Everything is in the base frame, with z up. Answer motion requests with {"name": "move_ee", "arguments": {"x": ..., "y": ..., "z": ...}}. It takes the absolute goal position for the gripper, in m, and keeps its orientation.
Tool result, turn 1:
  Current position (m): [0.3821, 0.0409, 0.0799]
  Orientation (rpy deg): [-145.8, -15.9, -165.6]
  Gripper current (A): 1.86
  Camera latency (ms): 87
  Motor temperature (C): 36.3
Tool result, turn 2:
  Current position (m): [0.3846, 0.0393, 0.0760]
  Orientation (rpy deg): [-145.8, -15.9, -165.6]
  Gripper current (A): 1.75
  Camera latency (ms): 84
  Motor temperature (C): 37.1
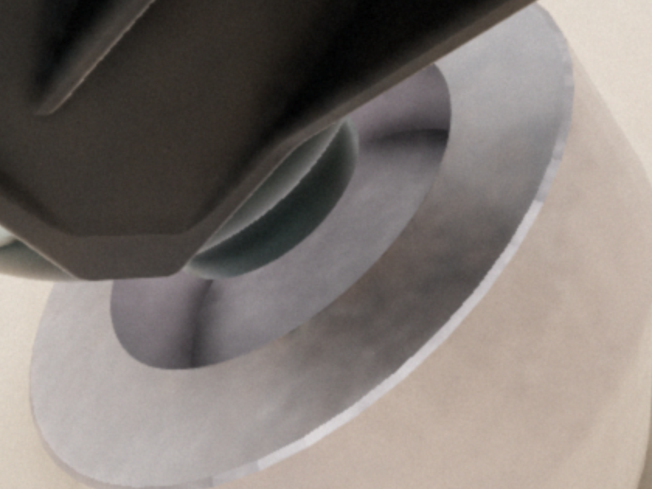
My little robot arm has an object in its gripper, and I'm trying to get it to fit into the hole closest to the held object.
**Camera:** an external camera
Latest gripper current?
1.75 A
